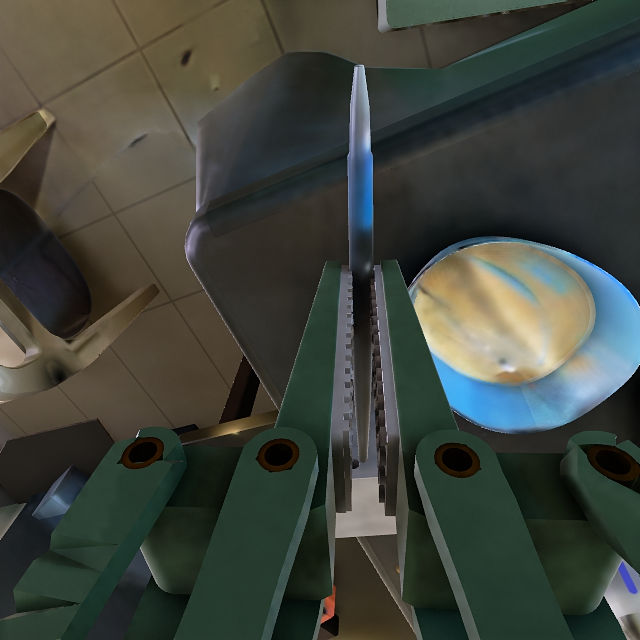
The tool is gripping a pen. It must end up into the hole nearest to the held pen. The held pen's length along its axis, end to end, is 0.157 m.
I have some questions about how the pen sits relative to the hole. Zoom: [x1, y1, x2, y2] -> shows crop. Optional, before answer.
[300, 400, 400, 500]
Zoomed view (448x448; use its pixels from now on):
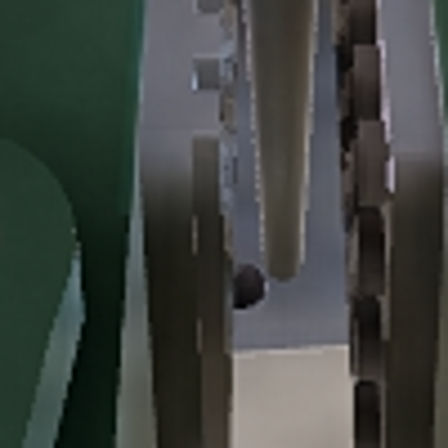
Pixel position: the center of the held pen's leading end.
[282, 267]
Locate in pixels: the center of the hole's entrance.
[238, 285]
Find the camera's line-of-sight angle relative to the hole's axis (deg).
40 deg
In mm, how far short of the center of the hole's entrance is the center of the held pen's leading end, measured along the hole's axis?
5.6 mm
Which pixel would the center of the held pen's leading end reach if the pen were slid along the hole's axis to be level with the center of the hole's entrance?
[282, 304]
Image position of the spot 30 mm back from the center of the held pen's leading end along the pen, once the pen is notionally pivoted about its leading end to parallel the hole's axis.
[287, 46]
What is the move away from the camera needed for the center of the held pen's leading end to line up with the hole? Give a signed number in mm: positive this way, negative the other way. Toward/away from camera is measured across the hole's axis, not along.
2.2
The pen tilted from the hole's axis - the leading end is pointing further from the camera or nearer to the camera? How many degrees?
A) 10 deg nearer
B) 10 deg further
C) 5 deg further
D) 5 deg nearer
B
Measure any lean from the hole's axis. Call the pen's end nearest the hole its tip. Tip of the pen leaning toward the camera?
No
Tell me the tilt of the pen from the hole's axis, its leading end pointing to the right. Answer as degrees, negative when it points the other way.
1
